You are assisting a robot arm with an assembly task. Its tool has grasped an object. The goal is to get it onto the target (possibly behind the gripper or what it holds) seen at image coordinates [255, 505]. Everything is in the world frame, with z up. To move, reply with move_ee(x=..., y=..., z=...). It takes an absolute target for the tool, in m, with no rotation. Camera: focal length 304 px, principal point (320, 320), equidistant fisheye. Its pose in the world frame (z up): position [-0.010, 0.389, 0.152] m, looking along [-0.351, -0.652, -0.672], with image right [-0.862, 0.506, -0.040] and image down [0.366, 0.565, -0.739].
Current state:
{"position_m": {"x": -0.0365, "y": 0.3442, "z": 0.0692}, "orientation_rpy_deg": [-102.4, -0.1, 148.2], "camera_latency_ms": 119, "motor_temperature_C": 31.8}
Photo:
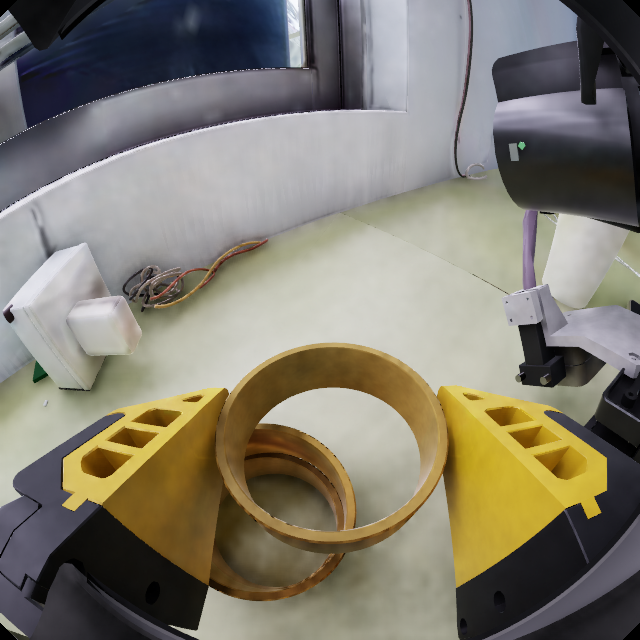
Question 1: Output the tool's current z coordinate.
0.0692 m
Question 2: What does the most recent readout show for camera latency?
119 ms
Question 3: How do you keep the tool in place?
move_ee(x=-0.0365, y=0.3442, z=0.0692)
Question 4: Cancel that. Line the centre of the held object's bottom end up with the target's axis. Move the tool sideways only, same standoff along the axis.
move_ee(x=-0.0049, y=0.3458, z=0.0692)
